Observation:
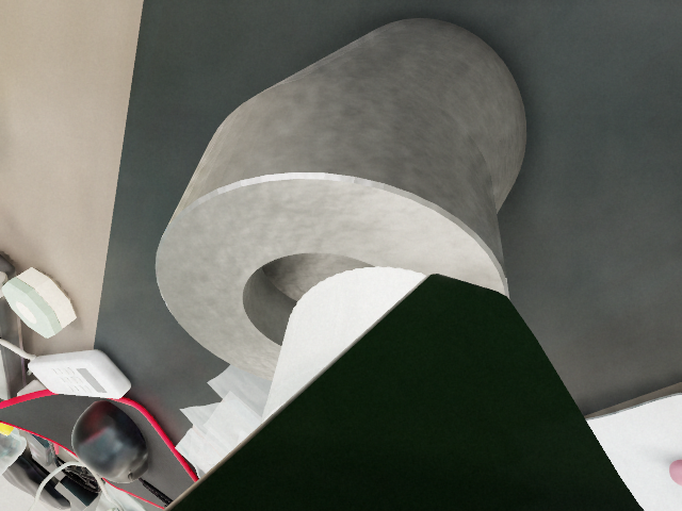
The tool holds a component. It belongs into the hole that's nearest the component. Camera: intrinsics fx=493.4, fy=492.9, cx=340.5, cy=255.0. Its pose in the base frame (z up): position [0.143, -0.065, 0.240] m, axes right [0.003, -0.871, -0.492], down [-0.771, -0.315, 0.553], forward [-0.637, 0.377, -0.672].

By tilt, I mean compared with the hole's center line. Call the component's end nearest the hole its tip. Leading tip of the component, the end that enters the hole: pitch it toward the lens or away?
Toward the lens

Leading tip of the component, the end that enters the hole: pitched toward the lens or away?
Away

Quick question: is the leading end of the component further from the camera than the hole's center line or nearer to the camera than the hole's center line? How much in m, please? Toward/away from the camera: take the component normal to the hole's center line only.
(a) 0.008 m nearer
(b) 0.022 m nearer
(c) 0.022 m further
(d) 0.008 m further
a

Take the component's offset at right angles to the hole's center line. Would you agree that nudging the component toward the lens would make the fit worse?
Yes

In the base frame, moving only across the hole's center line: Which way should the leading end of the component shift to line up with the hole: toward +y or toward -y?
+y

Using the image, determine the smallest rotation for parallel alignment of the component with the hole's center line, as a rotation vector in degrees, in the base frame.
[-1, -6, -3]

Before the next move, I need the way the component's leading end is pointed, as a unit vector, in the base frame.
[0.02, 0.40, -0.92]

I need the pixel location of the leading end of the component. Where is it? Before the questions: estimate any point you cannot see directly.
(383, 335)

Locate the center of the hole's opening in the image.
(328, 313)

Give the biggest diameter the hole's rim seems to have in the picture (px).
174 px

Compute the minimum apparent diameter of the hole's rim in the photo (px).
105 px

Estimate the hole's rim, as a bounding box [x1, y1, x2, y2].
[243, 253, 414, 360]

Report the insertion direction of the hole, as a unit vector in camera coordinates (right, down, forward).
[0.11, -0.73, 0.67]

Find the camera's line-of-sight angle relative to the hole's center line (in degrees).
54 degrees

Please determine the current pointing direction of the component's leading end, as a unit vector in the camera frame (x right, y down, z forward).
[0.10, -0.65, 0.75]

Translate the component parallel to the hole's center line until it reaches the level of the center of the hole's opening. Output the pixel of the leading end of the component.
(386, 292)

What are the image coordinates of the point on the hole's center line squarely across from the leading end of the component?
(321, 354)

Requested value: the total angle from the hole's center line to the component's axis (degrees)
6 degrees
